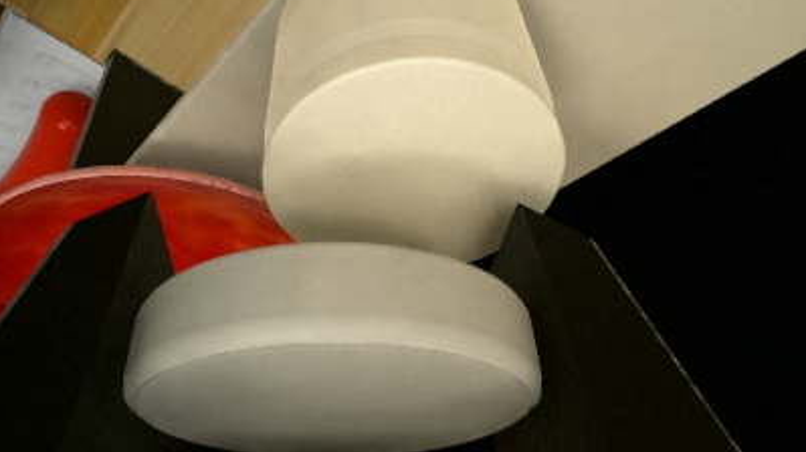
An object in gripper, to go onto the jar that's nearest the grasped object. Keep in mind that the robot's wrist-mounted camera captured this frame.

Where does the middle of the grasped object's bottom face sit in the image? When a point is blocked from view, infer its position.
[335, 342]
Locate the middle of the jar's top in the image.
[411, 190]
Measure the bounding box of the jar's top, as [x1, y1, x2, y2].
[264, 61, 566, 274]
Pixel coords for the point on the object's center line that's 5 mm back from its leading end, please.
[335, 383]
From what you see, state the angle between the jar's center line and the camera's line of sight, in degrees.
46°
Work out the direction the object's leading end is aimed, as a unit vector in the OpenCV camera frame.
[-0.02, -0.84, 0.54]
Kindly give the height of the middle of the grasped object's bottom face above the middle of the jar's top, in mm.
19 mm
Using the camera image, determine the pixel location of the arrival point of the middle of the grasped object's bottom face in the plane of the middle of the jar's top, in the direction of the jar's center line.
[336, 221]
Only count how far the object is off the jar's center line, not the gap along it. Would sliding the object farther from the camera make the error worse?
Yes
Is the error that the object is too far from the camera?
Yes
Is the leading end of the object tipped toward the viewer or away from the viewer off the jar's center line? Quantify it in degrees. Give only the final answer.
toward, 6°
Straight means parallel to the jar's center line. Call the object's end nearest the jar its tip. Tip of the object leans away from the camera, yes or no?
No
